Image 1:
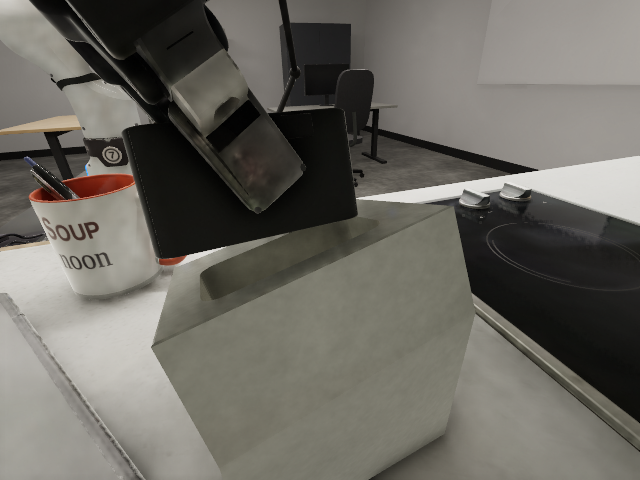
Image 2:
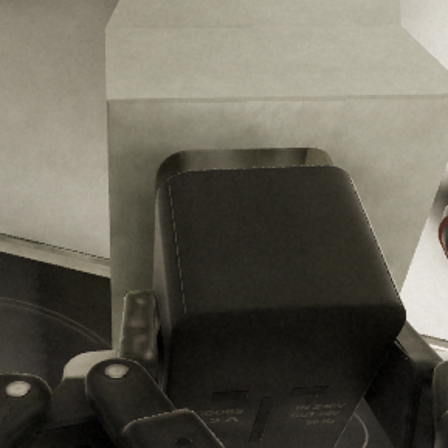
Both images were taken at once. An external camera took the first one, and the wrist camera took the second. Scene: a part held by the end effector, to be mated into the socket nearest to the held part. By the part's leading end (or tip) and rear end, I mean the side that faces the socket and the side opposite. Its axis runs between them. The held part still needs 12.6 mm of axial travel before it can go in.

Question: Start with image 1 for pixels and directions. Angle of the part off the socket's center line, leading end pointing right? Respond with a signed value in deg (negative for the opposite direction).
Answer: -10.0

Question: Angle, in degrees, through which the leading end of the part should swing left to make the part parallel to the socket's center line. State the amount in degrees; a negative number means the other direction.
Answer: -10.0

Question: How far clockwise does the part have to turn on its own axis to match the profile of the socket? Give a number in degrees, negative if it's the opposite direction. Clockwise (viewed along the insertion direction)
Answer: 0.7

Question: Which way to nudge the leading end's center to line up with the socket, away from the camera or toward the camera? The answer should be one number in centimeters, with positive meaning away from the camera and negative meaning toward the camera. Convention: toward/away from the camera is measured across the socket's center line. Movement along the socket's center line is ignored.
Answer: 0.29

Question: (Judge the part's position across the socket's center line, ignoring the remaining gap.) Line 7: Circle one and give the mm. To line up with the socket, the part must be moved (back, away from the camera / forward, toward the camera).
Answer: Back, away from the camera, 2.9 mm

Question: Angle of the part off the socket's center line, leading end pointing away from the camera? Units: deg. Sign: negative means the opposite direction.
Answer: -2.5

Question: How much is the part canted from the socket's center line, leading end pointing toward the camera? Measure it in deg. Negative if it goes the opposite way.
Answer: 2.5

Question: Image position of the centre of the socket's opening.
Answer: (285, 248)

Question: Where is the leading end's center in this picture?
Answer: (259, 229)

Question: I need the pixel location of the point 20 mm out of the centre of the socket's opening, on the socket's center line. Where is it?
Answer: (269, 205)

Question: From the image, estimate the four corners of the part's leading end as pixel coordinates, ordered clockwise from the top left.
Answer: (166, 241), (320, 209), (366, 215), (152, 263)

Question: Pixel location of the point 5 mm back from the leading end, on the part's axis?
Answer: (256, 217)

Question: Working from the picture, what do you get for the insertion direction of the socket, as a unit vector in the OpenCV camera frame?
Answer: [0.31, 0.91, 0.28]

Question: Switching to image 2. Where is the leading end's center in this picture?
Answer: (238, 267)

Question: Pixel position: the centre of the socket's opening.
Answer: (234, 260)

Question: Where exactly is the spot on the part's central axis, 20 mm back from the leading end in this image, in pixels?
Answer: (251, 328)

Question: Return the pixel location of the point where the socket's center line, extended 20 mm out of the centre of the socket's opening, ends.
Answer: (246, 306)

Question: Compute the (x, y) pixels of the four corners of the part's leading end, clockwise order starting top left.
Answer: (156, 169), (359, 161), (297, 337), (150, 344)

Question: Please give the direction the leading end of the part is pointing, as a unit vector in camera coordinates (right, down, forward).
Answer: [-0.05, -0.75, 0.66]

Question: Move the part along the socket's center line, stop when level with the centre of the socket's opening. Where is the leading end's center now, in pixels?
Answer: (231, 239)

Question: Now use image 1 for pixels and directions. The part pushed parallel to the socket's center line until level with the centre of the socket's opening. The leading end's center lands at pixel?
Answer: (269, 256)
